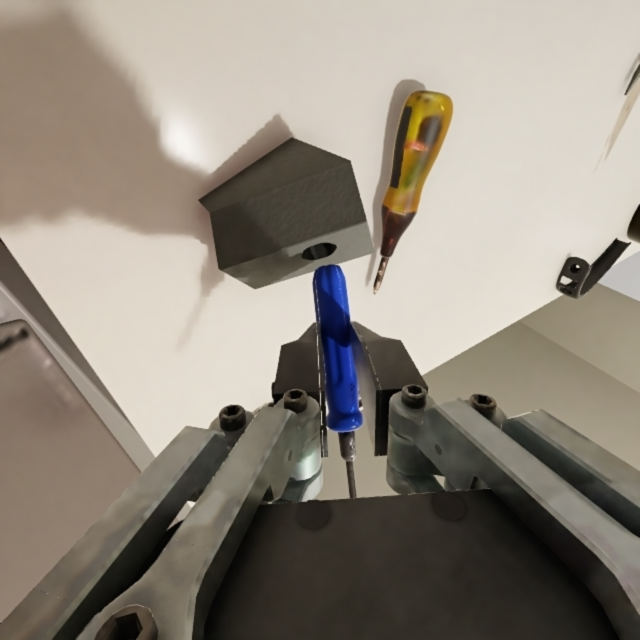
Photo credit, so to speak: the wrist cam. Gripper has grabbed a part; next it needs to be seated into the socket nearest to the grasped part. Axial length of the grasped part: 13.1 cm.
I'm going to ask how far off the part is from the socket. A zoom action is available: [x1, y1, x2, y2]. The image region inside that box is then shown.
[260, 210, 460, 410]
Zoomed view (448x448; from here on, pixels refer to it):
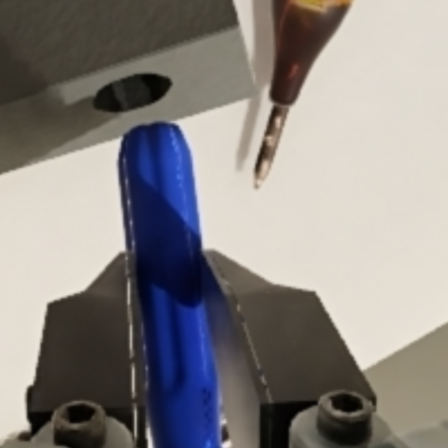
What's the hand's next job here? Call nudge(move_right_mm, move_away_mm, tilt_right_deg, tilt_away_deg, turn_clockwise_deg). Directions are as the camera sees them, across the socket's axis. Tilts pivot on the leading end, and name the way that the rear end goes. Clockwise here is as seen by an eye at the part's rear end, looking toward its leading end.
nudge(-2.1, 2.3, 7, -6, 0)
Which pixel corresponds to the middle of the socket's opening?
(131, 93)
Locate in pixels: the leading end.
(151, 126)
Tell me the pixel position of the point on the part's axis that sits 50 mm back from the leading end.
(181, 394)
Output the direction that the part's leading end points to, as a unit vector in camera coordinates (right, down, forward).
[-0.11, -0.99, 0.10]
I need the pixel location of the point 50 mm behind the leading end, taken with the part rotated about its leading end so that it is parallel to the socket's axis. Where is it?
(212, 390)
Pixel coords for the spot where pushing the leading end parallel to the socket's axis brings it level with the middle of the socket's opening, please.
(141, 86)
